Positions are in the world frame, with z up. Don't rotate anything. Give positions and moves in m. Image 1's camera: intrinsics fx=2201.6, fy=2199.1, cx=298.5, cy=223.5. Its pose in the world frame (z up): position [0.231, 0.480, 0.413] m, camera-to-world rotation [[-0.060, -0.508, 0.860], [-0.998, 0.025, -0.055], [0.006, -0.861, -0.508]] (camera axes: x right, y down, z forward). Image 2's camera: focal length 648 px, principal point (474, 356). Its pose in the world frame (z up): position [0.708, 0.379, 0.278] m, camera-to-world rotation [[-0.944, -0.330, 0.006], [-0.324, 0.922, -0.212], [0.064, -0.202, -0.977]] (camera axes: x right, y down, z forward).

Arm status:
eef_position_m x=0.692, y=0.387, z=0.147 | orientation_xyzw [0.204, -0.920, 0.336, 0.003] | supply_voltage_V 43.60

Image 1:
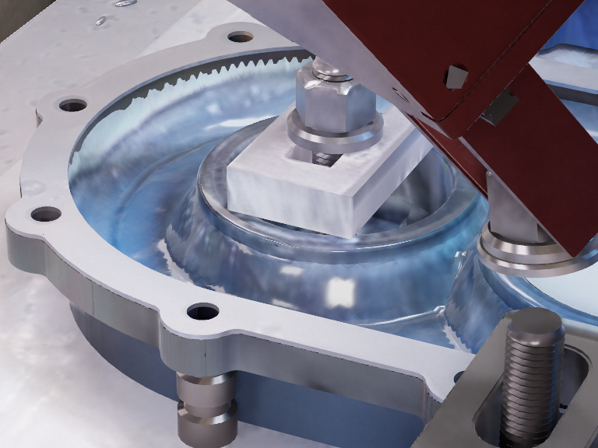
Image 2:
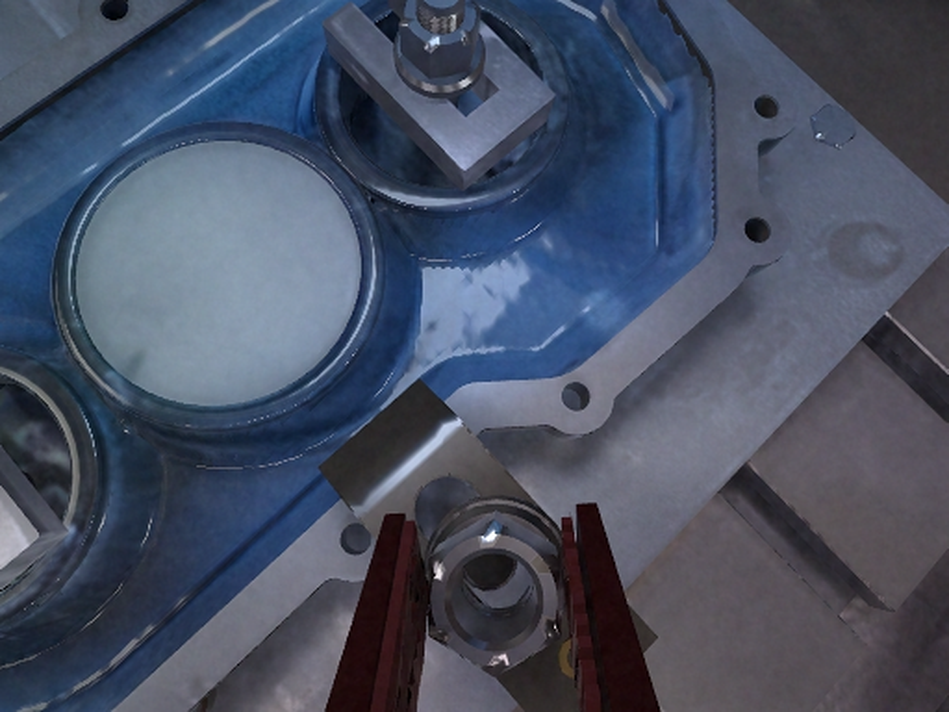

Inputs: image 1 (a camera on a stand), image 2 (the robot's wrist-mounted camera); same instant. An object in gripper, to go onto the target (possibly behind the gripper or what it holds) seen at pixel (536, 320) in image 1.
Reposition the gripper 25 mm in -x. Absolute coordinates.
x=0.667, y=0.387, z=0.147
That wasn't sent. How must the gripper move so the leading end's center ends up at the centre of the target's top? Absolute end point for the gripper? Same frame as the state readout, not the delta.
x=0.692, y=0.387, z=0.126
